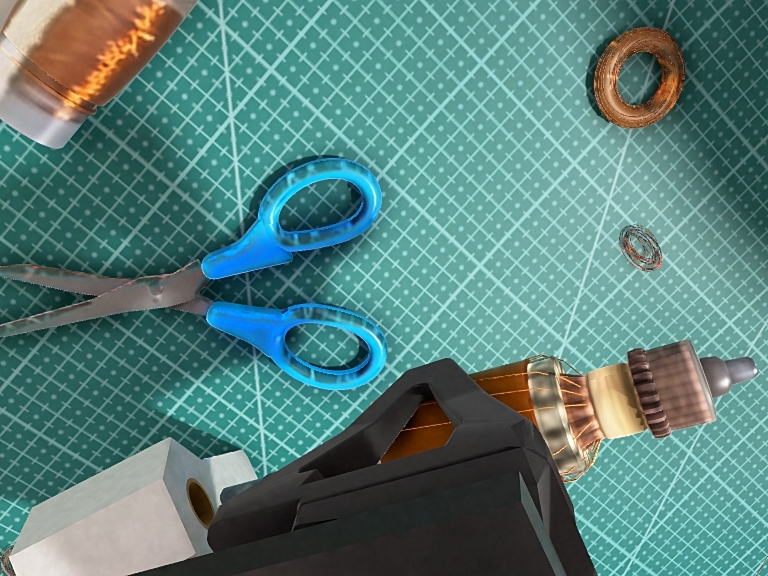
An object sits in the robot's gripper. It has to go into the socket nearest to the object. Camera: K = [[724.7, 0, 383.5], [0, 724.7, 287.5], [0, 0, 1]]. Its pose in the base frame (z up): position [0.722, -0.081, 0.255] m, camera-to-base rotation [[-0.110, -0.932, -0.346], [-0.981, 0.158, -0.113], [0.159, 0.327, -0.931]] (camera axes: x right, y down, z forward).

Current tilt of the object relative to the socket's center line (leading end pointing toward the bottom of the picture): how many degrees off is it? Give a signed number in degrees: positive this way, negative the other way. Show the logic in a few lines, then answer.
Leading end at (224, 498)
50 mm back along its center line: (369, 462)
If it were straight, that would be at (369, 424)
The difference has a component of 32.7 px toward the bottom of the picture
At about 3.45 px/mm, that's 32.7 / 3.45 = 9.5 mm
Its rear end leans asin(9.5 / 50) = 11° that way, so its leading end points toward the top of the picture
Answer: -11

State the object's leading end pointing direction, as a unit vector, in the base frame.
[-0.30, 0.89, -0.35]

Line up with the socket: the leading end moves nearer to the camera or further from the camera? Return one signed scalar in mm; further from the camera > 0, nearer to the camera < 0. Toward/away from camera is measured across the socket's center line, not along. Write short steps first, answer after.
Leading end at (224, 498), socket at (201, 503)
Gap along the axis ≈ 5.9 mm
Pushed straight in, it lands at (207, 507)
Its miss has a component of 4.1 px further from the camera
Scale that way ≈ 1.19 px/mm
Offset = 4.1 / 1.19 = 3.4 mm
Answer: -3.4

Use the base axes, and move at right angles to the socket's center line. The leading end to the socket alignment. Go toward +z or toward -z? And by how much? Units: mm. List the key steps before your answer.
Move toward the bottom of the picture ≈ -1.8 mm, along [-0.82, -0.29, 0.50]
Move further from the camera ≈ -3.5 mm, along [-0.47, -0.17, -0.87]
z: -1.8 × 0.5 + -3.5 × -0.87 = 2.1 mm
Answer: 2.1 mm +z

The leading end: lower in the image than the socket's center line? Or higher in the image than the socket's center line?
Lower

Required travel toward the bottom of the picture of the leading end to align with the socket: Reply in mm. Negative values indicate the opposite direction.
-1.8

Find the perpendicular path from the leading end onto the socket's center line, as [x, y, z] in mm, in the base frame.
[3.1, 1.1, 2.1]

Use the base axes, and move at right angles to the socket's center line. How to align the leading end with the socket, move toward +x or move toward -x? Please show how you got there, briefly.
Move toward the bottom of the picture ≈ -1.8 mm, along [-0.82, -0.29, 0.50]
Move further from the camera ≈ -3.5 mm, along [-0.47, -0.17, -0.87]
x: -1.8 × -0.82 + -3.5 × -0.47 = 3.1 mm
Answer: +x

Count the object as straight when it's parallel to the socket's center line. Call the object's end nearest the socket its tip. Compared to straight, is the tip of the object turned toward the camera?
No

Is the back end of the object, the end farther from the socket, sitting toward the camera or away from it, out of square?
Toward the camera

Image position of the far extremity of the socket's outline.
(208, 500)

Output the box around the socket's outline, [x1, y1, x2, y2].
[188, 482, 213, 526]

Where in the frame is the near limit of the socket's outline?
(193, 507)

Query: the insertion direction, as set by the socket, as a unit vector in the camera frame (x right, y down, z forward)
[-0.89, 0.46, 0.01]

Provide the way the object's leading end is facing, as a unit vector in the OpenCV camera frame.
[-0.89, 0.30, 0.33]
